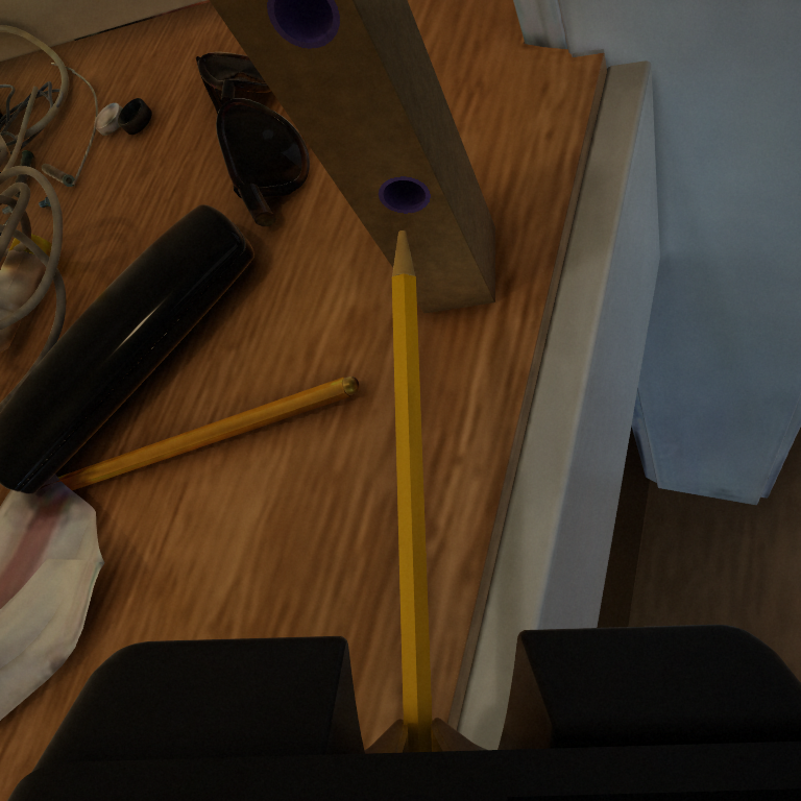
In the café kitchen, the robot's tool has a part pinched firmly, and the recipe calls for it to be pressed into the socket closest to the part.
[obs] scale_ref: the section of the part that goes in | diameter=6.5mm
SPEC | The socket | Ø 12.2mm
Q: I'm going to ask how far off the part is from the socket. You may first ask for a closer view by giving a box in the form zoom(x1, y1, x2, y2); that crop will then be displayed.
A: zoom(330, 130, 550, 350)
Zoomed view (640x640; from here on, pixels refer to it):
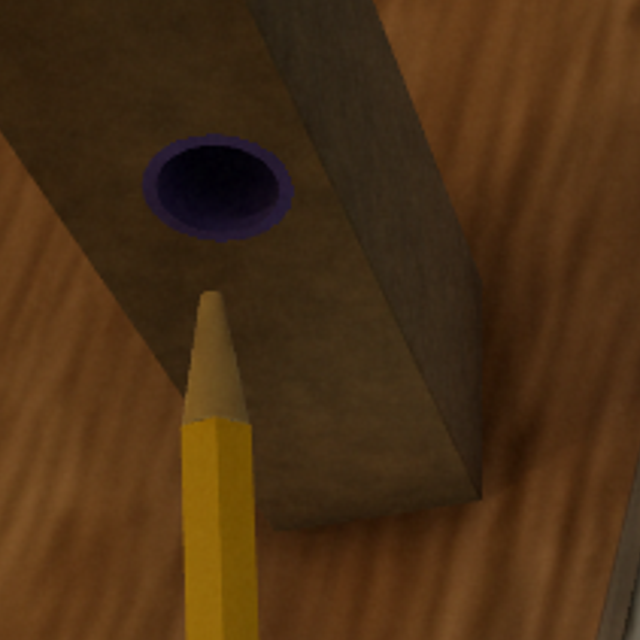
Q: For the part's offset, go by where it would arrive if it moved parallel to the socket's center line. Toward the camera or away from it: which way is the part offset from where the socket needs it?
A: Away
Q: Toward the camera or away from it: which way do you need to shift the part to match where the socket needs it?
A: Toward
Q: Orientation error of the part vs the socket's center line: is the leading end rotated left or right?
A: left
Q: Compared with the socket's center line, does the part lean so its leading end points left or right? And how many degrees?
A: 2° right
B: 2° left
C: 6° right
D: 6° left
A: D
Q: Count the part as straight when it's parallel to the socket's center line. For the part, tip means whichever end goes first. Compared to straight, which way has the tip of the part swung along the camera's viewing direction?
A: Toward the camera
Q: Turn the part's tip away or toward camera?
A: away
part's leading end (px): [211, 295]
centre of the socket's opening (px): [217, 190]
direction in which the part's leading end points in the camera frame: [-0.03, -0.97, 0.24]
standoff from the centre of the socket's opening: 11.5 mm
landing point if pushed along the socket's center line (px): [218, 202]
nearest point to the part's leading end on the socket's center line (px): [210, 284]
